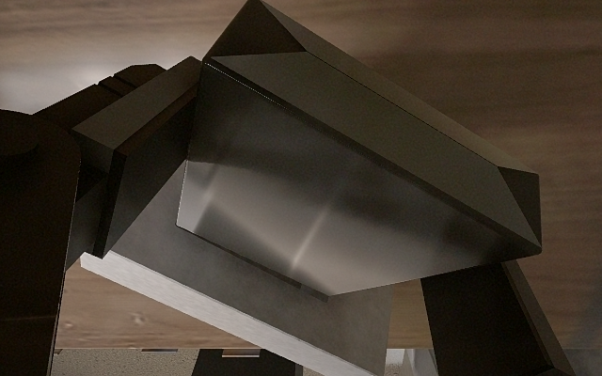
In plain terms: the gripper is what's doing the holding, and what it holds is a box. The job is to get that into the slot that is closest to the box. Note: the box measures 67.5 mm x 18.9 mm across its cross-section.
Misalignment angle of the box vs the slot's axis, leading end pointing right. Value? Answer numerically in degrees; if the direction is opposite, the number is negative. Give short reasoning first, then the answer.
Leading end at [264, 241]
50 mm back along its center line: [314, 200]
If it were straight, that would be at [333, 188]
The difference has a component of 19.6 px left
At about 3.09 px/mm, that's 19.6 / 3.09 = 6.3 mm
Its rear end leans asin(6.3 / 50) = 7° that way, so its leading end points right
Final answer: 7
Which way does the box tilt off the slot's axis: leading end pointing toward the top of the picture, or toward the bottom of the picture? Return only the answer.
Up
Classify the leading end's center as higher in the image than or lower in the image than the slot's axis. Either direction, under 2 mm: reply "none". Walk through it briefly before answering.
Leading end at [264, 241], slot at [265, 243]
Gap along the axis ≈ 5.0 mm
Pushed straight in, it lands at [259, 245]
Its miss has a component of 3.1 px toward the bottom of the picture
Scale that way ≈ 2.27 px/mm
Offset = 3.1 / 2.27 = 1.4 mm
Final answer: none
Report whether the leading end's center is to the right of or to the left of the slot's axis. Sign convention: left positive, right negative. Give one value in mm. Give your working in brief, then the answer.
Leading end at [264, 241], slot at [265, 243]
Gap along the axis ≈ 5.0 mm
Pushed straight in, it lands at [259, 245]
Its miss has a component of 5.1 px left
Scale that way ≈ 2.24 px/mm
Offset = 5.1 / 2.24 = 2.3 mm
Final answer: 2.3
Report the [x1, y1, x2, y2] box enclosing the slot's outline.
[174, 181, 337, 303]
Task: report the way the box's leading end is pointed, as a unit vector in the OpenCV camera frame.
[-0.37, 0.37, 0.85]
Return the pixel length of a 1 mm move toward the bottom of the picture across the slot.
2.3
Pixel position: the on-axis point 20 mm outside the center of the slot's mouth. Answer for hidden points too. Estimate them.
[286, 227]
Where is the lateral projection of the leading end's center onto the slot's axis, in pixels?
[269, 239]
